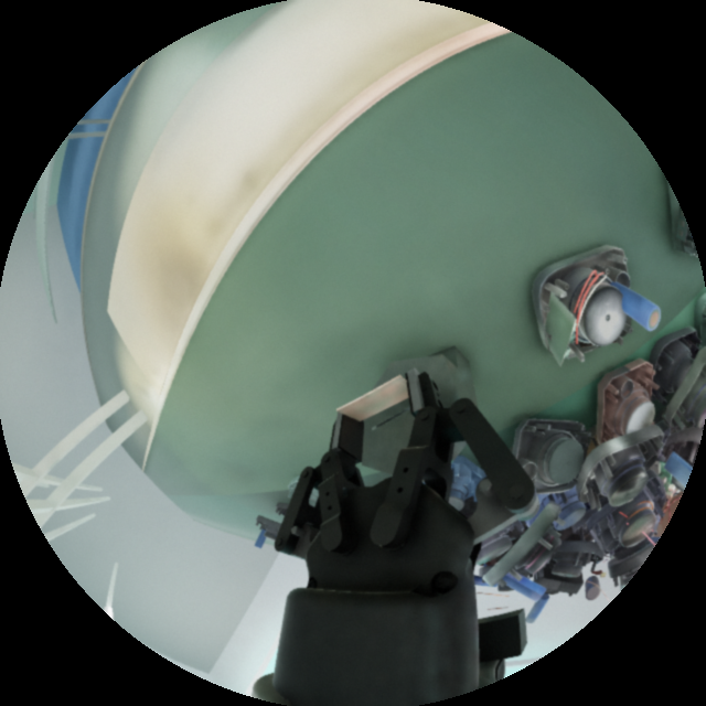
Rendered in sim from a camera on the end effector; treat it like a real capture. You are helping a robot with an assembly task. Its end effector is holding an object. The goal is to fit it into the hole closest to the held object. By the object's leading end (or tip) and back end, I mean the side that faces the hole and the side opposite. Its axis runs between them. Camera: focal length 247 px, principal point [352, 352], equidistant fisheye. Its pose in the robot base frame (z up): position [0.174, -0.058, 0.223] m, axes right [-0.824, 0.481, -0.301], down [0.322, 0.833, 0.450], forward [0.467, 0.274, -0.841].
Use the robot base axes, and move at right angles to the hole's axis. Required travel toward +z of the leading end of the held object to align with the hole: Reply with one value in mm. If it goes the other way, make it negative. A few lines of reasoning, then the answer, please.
Move toward the bottom of the picture ≈ -0.7 mm, along [0.60, 0.48, 0.64]
Move away from the viewer ≈ 4.2 mm, along [0.77, -0.12, -0.63]
z: -0.7 × 0.64 + 4.2 × -0.63 = -3.1 mm
Answer: -3.1
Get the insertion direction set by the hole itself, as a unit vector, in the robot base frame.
[-0.23, 0.87, -0.44]
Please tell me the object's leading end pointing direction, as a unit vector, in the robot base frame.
[-0.11, 0.86, -0.51]
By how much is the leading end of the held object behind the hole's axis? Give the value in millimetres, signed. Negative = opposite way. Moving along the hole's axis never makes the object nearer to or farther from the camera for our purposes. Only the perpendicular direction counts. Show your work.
Leading end at [388, 407], hole at [401, 412]
Gap along the axis ≈ 19.0 mm
Pushed straight in, it lands at [404, 415]
Its miss has a component of 4.0 px toward the viewer
Scale that way ≈ 0.97 px/mm
Offset = 4.0 / 0.97 = 4.1 mm
Answer: -4.1
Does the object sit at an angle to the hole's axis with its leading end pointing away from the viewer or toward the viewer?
away
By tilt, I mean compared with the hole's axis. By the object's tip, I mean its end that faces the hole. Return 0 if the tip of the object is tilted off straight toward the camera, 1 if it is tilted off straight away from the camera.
1
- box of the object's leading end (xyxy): [359, 392, 419, 420]
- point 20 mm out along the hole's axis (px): [383, 404]
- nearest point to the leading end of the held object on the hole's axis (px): [384, 404]
